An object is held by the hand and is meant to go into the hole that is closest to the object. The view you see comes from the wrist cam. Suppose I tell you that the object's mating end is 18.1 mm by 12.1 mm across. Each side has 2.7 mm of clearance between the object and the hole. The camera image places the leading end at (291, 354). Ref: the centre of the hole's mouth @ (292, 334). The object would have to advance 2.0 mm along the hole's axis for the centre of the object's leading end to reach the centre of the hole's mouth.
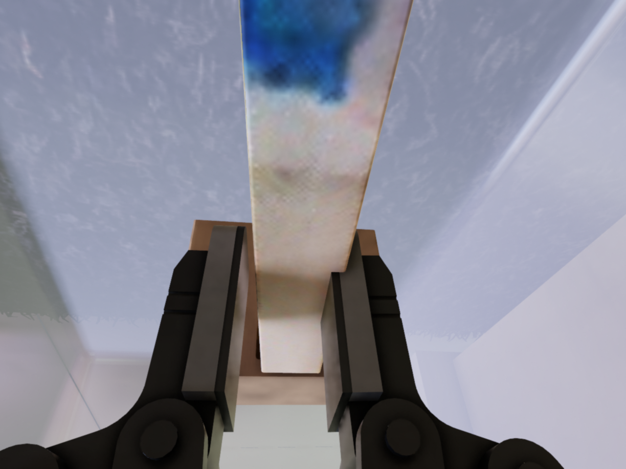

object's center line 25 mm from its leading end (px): (294, 317)
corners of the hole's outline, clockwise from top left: (257, 309), (326, 311), (329, 360), (255, 359)
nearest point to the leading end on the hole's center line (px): (293, 331)
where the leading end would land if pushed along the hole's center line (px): (290, 357)
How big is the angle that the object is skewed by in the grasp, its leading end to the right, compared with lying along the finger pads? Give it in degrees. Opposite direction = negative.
0
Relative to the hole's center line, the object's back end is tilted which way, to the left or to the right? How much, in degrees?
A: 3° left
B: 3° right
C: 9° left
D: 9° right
A
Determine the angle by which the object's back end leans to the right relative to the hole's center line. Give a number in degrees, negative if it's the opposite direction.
-3
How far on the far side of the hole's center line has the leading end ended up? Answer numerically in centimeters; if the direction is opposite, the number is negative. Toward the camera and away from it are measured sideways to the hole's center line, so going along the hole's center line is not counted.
-0.80
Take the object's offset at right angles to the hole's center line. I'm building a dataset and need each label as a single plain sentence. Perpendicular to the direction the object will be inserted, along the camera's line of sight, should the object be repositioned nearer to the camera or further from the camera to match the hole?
It should be repositioned further from the camera.
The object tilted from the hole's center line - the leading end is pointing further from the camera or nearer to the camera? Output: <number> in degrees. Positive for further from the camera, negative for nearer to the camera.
2
